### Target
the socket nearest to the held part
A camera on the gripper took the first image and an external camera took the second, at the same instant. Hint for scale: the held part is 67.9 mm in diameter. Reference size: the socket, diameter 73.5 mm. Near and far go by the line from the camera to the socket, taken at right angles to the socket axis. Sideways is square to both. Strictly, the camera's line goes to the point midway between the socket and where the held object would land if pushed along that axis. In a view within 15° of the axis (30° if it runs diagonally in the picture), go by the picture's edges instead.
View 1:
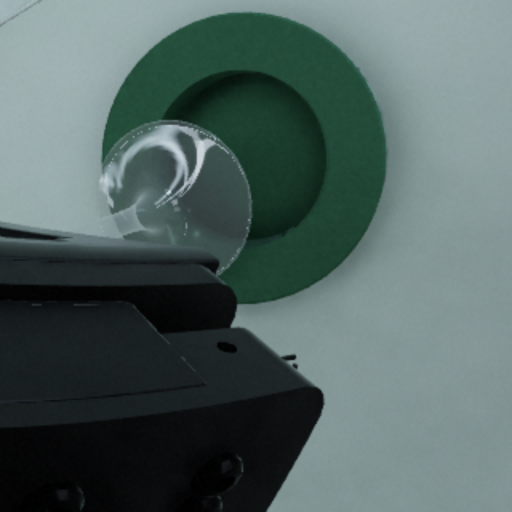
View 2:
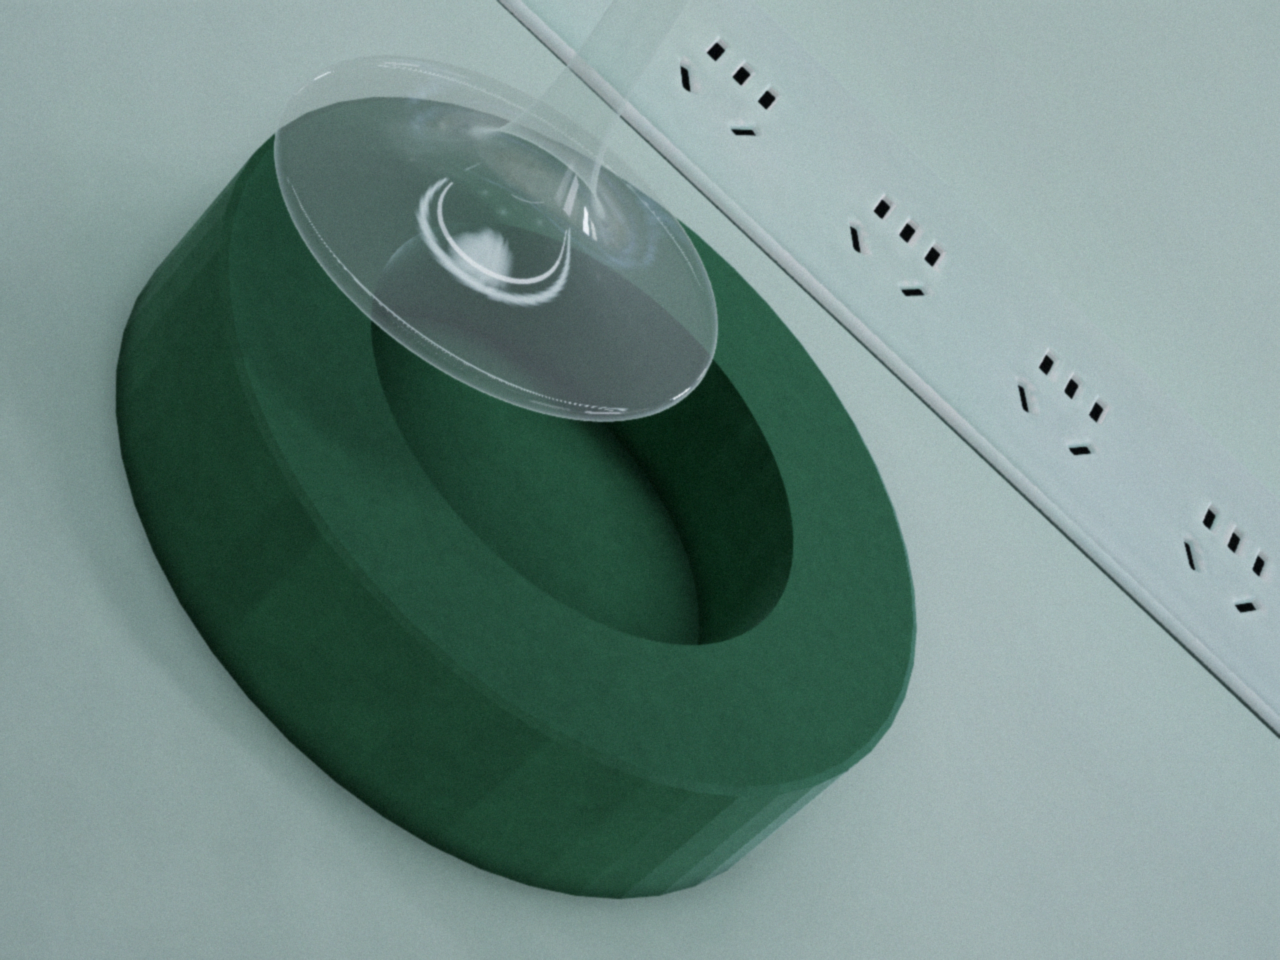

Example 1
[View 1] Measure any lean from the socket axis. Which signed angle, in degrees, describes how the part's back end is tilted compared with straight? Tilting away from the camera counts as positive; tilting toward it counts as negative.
+8°
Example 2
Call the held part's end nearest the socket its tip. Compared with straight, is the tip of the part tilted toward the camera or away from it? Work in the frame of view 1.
The tip is tilted 8° toward the camera.
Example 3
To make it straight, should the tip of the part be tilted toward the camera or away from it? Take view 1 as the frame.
The tip should be tilted 8° away from the camera.
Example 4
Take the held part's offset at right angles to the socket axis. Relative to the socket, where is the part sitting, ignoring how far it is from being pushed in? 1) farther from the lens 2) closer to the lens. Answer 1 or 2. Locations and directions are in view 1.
1
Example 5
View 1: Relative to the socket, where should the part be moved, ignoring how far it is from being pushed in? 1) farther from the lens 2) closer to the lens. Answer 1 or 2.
2
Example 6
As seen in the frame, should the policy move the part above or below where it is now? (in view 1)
Above
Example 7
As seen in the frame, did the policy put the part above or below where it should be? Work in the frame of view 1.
Below
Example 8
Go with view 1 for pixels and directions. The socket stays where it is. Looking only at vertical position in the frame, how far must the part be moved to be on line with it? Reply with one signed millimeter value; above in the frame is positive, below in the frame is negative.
+8.8 mm
